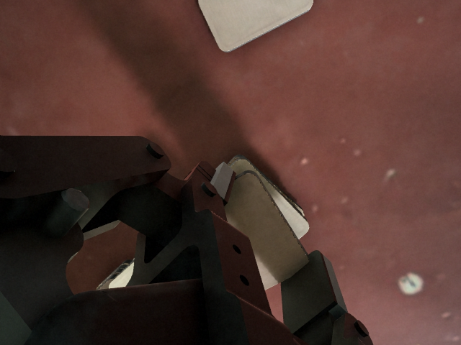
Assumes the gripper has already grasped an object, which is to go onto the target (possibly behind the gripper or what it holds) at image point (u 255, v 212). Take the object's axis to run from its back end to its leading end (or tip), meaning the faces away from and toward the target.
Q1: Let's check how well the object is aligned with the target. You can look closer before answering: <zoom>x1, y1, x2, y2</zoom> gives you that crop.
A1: <zoom>150, 110, 350, 310</zoom>
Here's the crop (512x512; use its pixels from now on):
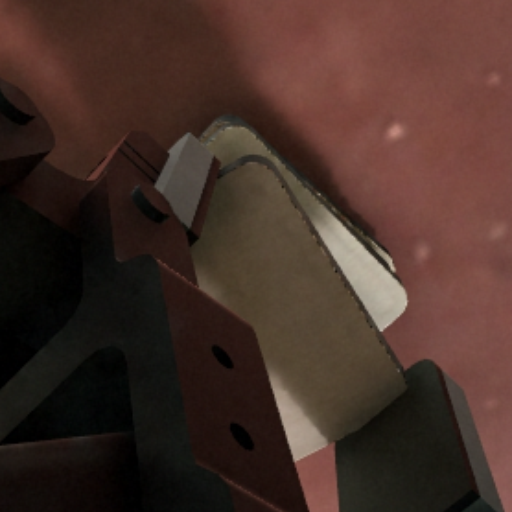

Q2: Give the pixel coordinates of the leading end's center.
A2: (264,309)

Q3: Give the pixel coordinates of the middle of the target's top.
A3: (270,261)

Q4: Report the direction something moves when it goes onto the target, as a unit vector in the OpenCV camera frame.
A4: [0.09, -0.22, 0.97]

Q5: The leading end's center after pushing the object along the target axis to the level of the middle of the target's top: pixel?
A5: (267,265)

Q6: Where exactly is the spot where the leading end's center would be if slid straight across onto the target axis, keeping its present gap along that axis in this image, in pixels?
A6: (267,305)

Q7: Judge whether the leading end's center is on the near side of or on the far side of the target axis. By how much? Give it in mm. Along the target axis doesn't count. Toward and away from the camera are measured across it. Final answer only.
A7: far side, 0.8 mm

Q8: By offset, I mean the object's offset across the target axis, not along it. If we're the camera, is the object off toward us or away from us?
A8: away from us

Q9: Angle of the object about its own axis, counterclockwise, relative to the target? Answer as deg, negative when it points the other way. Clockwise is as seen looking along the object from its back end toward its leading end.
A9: -12.5

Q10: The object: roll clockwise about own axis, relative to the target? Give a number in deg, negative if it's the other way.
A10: +12.5

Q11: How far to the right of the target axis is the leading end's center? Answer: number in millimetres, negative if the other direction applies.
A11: -0.5

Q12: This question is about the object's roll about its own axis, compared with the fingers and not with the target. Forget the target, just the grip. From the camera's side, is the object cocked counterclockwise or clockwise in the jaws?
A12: clockwise

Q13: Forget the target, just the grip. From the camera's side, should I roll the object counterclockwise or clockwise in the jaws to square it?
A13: counterclockwise

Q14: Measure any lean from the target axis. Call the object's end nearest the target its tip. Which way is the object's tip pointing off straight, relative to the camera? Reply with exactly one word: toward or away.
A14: toward

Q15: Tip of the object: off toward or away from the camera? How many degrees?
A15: Toward, 3.4°
